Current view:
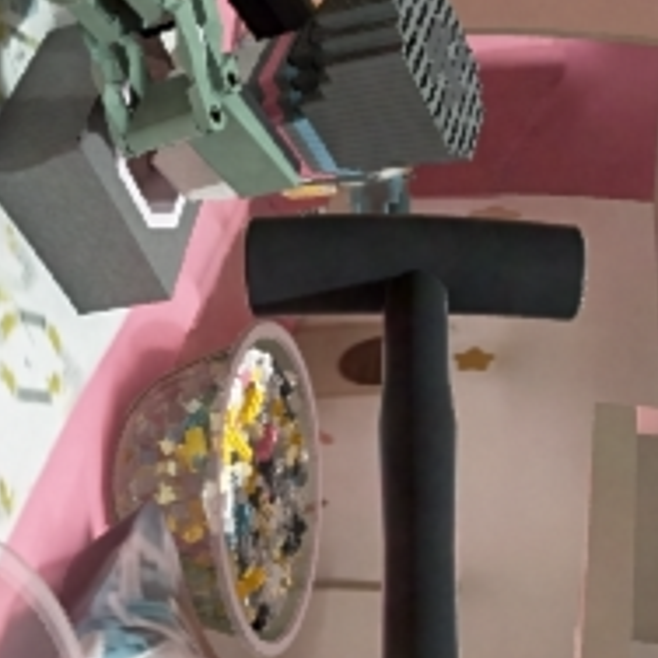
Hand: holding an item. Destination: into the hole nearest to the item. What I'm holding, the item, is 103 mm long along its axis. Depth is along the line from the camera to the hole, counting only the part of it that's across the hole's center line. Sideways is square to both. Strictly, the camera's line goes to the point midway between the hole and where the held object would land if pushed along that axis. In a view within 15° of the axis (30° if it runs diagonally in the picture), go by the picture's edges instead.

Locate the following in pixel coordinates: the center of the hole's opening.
[158, 141]
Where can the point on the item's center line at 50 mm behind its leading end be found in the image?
[309, 105]
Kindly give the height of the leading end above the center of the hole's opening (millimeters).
12.3 mm
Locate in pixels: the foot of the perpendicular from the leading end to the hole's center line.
[188, 135]
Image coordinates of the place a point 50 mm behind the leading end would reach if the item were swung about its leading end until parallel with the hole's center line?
[320, 120]
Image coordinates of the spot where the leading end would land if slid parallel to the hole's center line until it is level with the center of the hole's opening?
[159, 142]
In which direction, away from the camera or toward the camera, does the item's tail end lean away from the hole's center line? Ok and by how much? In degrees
toward, 11°
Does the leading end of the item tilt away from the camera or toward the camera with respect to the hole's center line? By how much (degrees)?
away, 11°
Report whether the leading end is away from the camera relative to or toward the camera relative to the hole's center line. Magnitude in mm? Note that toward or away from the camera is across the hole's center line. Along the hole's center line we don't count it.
Hard to tell from this view: somewhere between 4.0 mm toward and 11.0 mm away. I'd look again from closer, or from another side.
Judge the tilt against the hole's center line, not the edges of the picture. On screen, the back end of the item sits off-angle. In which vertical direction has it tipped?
Up
